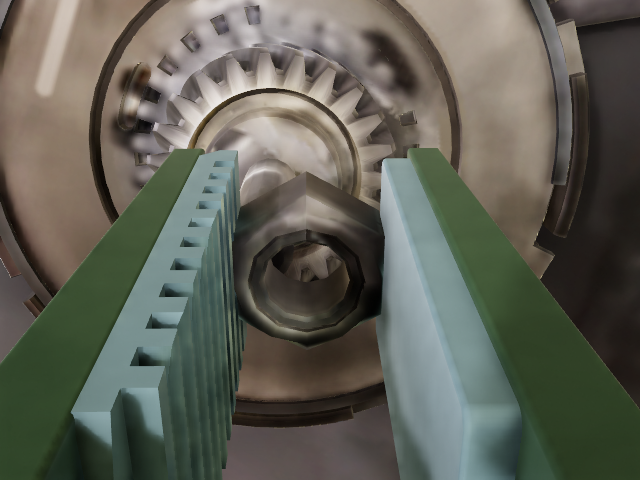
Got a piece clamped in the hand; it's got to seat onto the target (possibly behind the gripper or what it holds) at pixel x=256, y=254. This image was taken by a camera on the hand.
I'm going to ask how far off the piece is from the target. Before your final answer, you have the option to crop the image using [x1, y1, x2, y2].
[160, 110, 440, 390]
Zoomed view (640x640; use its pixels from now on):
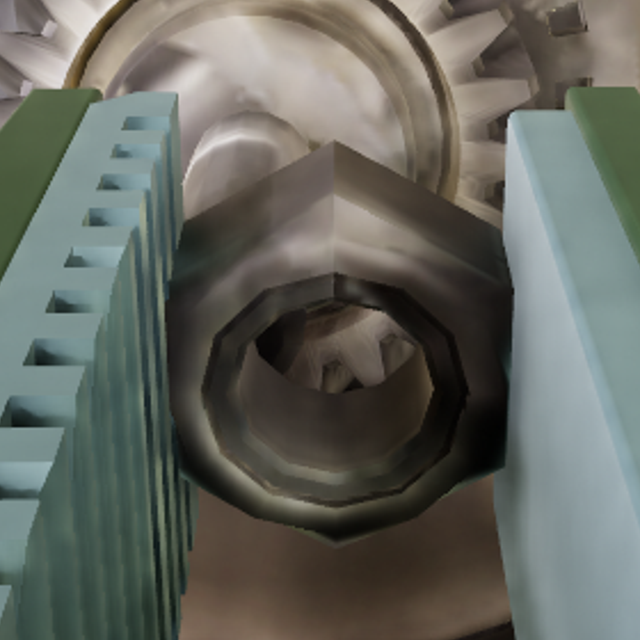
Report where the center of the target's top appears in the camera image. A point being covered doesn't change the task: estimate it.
(221, 329)
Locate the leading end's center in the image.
(335, 315)
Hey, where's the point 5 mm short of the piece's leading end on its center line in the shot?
(335, 360)
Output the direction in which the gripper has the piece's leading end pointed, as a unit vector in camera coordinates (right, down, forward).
[-0.01, -0.44, 0.90]
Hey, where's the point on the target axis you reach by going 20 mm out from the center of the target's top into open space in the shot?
(189, 492)
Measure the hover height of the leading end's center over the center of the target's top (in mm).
3.0
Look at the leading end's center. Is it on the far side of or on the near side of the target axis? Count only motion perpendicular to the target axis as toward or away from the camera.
Near side
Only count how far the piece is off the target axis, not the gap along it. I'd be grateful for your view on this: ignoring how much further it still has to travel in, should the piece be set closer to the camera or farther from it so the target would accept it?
farther
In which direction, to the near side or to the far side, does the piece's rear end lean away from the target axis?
Far side
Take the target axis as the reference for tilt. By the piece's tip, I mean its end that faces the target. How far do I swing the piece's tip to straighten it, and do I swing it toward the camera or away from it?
7°, away from the camera
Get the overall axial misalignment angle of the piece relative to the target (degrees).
7
